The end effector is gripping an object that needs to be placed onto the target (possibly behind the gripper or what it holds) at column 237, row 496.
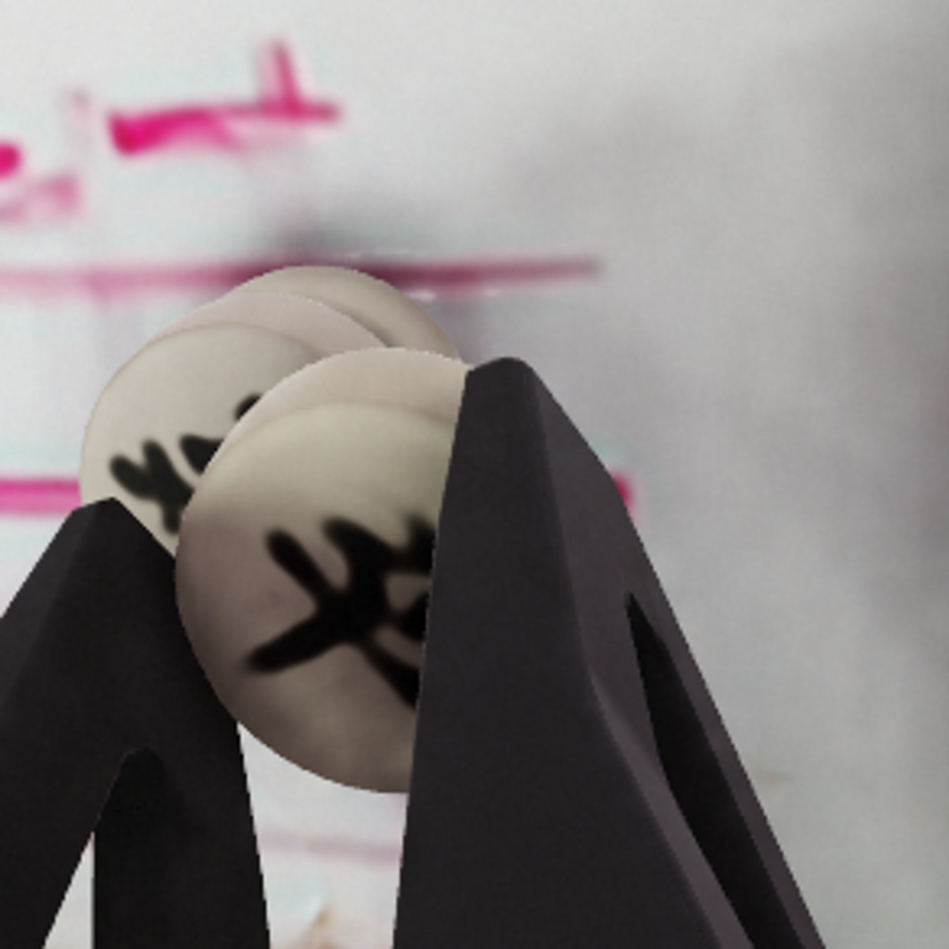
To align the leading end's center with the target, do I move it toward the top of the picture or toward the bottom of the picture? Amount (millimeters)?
down, 4.0 mm
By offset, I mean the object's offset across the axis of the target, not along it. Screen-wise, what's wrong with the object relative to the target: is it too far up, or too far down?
It's too far up on the screen.
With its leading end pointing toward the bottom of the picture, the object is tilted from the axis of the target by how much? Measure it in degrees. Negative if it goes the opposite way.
-4
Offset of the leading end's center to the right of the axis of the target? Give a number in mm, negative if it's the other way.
+16.3
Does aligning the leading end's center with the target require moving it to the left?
yes
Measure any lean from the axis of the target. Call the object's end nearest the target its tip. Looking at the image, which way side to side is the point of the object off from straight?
Left
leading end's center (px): (406, 532)
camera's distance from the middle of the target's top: 16.4 cm
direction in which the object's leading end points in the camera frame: [0.26, -0.17, 0.95]
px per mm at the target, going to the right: 12.7
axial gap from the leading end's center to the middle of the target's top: 13.5 mm
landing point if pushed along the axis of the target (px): (449, 465)
